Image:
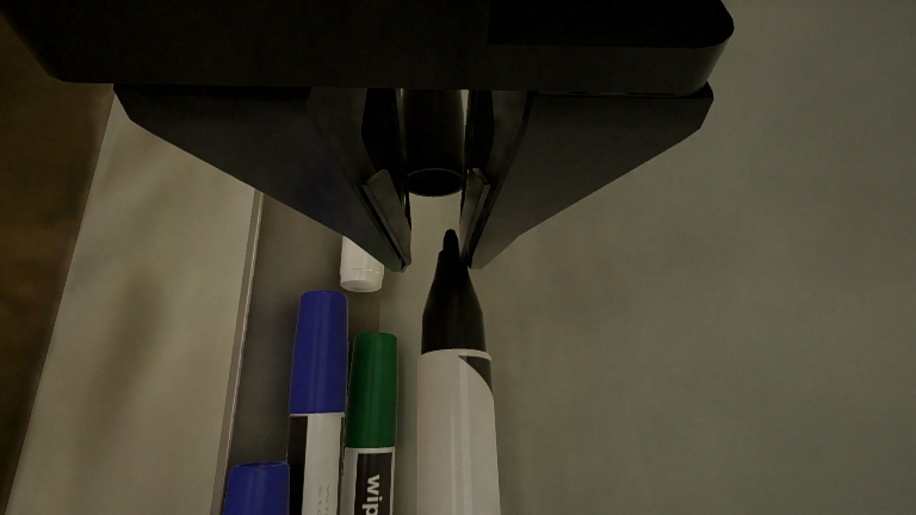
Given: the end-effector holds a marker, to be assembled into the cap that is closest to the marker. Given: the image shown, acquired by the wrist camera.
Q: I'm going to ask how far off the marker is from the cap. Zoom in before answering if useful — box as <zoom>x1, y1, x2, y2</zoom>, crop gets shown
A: <zoom>290, 120, 550, 380</zoom>
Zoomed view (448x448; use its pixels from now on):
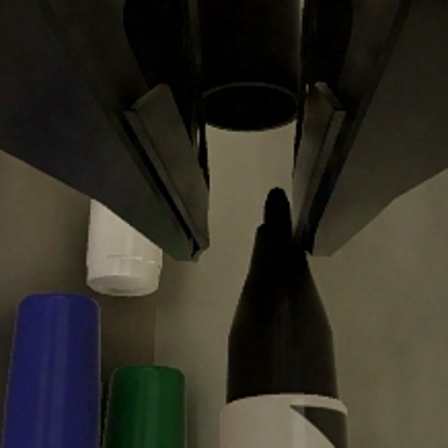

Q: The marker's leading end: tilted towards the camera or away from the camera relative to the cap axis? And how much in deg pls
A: Away, 7 deg

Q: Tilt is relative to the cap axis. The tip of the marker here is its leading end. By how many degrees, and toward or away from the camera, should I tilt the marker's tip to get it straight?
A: 7 degrees, toward the camera.

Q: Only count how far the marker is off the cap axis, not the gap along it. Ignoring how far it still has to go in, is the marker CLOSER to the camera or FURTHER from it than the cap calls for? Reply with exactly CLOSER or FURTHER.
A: FURTHER

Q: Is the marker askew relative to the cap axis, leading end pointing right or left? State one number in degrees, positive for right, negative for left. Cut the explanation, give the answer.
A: 0

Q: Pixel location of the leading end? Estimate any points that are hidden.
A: [276, 186]

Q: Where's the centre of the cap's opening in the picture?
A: [248, 107]

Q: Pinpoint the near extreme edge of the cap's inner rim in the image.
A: [247, 83]

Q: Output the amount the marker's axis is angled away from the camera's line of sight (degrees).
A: 62 deg

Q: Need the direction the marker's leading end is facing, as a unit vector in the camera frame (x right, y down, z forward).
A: [-0.03, -0.91, 0.42]

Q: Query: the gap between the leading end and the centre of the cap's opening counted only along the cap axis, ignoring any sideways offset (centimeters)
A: 1.19 cm

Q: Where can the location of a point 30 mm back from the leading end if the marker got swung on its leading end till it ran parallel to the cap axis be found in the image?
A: [280, 381]

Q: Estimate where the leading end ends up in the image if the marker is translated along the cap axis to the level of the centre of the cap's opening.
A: [275, 116]
